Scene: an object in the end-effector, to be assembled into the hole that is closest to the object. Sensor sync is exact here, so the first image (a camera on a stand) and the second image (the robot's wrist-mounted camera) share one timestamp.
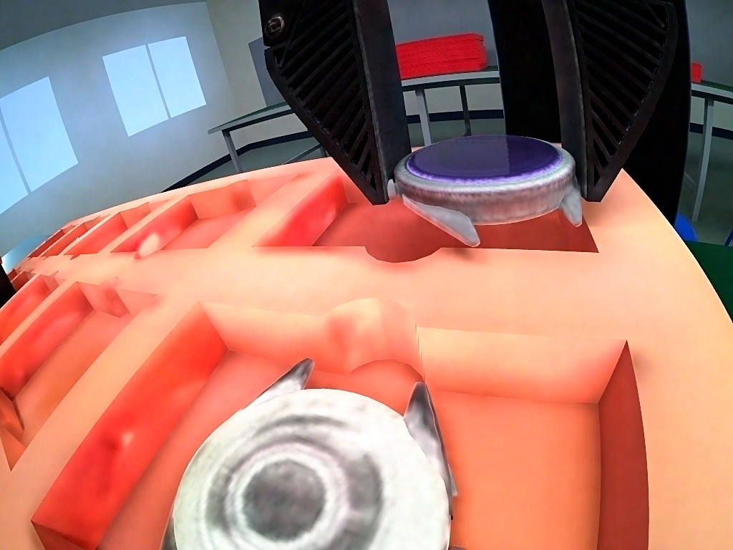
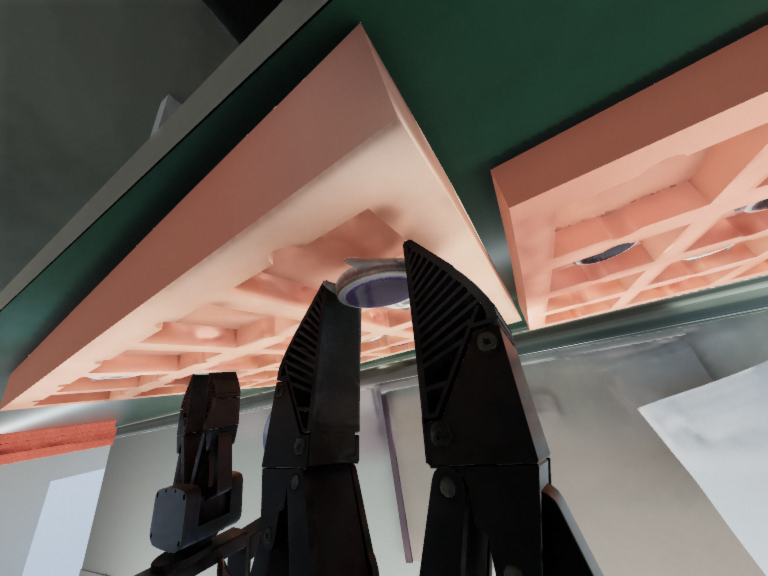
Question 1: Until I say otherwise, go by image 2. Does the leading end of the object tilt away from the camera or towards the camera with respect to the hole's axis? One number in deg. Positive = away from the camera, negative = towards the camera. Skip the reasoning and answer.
-0.5
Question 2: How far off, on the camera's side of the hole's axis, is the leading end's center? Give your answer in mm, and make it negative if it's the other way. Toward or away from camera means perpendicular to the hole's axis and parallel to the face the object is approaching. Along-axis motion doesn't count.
2.7
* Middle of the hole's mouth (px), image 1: [424, 191]
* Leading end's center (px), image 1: [486, 193]
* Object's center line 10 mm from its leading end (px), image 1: [483, 153]
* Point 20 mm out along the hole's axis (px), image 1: [412, 120]
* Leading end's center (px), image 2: [379, 275]
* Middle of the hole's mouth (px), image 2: [338, 278]
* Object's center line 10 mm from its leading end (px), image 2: [382, 294]
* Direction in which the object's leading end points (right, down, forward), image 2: [-0.17, -0.91, 0.39]
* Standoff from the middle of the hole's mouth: 2.6 mm
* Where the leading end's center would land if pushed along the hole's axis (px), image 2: [378, 270]
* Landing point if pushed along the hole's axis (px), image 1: [487, 203]
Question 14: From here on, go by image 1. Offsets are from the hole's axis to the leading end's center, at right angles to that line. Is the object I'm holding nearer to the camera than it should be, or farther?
It's nearer than it should be.
